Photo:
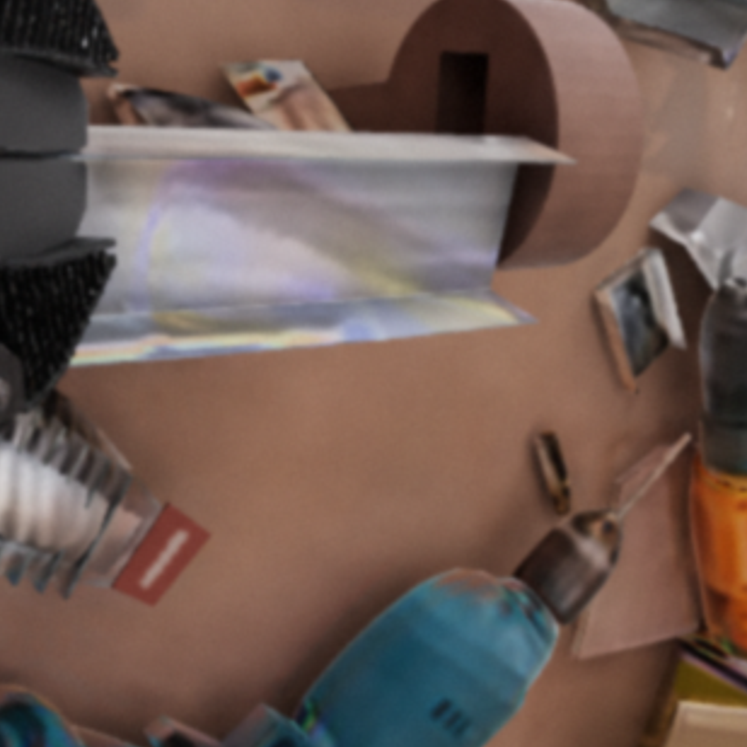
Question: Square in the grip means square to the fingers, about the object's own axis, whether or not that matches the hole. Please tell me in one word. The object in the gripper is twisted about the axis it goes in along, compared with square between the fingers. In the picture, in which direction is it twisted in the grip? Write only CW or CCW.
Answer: CW
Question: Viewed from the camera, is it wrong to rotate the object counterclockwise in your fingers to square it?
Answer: No
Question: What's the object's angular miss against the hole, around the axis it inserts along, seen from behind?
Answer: 12 degrees clockwise
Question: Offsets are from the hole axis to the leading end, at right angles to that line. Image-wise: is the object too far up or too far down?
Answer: Too far down
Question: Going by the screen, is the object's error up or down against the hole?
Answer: The error is down on the screen.
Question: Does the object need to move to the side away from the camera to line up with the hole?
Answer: Yes
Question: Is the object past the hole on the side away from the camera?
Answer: No
